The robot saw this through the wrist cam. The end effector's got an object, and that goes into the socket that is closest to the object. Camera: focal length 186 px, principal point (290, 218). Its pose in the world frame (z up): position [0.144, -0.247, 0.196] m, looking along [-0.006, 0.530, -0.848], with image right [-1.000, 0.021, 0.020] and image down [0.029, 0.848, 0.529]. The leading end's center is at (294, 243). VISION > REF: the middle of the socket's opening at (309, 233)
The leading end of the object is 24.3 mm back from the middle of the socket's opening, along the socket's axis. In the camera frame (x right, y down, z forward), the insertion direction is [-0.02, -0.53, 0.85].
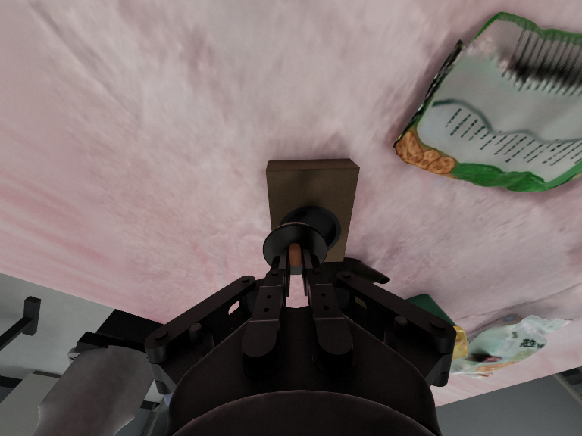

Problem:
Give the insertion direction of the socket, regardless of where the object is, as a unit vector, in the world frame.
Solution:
[0.00, 0.00, -1.00]

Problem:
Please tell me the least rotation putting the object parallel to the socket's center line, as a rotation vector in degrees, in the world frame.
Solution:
[-2, -1, 0]

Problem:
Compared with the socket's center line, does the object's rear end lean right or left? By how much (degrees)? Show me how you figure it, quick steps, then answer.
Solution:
Leading end at (294, 243)
20 mm back along its center line: (295, 257)
If it were straight, that would be at (295, 257)
The difference has a component of 0.2 px left
At about 1.14 px/mm, that's 0.2 / 1.14 = 0.2 mm
Its rear end leans asin(0.2 / 20) = 1° that way, so its leading end points right
Final answer: left, 1°

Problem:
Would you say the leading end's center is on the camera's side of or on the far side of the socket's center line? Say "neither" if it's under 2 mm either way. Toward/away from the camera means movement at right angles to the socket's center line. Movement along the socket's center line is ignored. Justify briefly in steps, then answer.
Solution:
Leading end at (294, 243), socket at (309, 233)
Gap along the axis ≈ 24.3 mm
Pushed straight in, it lands at (294, 228)
Its miss has a component of 6.8 px towards the camera
Scale that way ≈ 0.74 px/mm
Offset = 6.8 / 0.74 = 9.2 mm
Final answer: camera's side

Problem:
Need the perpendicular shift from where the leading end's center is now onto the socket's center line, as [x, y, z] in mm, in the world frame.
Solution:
[-16.7, 7.5, 0.0]

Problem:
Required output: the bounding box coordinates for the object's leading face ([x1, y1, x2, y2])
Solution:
[269, 221, 320, 261]

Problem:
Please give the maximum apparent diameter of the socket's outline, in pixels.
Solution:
55 px

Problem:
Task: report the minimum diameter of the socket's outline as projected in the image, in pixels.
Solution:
43 px

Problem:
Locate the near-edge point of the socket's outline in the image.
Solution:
(307, 210)

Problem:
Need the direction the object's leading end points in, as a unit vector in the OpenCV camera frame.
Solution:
[-0.01, -0.50, 0.86]
